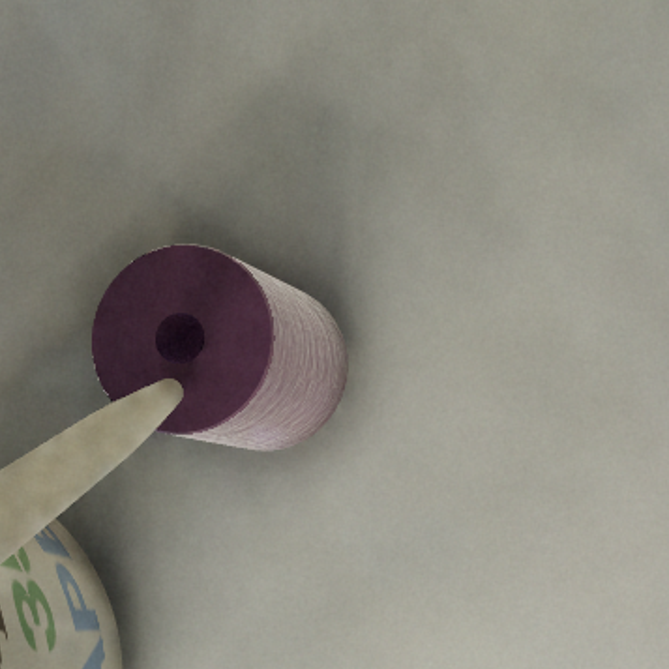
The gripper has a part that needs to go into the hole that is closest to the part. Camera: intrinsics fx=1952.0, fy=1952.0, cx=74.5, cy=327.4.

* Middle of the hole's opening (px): (179, 338)
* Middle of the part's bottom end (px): (169, 392)
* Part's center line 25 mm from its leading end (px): (139, 413)
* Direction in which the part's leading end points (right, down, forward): [0.17, -0.06, 0.98]
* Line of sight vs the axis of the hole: 19 degrees
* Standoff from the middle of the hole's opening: 3 mm
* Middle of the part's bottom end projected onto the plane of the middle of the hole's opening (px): (178, 394)
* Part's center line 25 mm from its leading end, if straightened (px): (93, 373)
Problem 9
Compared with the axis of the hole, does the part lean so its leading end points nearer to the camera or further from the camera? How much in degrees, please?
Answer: Further, 13 degrees
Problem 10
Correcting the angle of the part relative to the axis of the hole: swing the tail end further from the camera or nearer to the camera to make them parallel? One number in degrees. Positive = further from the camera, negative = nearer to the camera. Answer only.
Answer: 13
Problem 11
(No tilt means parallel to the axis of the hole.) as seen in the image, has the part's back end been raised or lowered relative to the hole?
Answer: it's been lowered.
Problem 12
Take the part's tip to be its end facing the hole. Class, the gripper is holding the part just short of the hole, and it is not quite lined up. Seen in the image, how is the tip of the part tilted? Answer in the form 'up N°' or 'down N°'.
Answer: up 6°
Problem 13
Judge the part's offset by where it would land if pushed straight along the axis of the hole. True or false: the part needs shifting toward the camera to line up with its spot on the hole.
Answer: False
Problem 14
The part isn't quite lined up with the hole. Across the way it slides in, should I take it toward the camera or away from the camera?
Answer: away
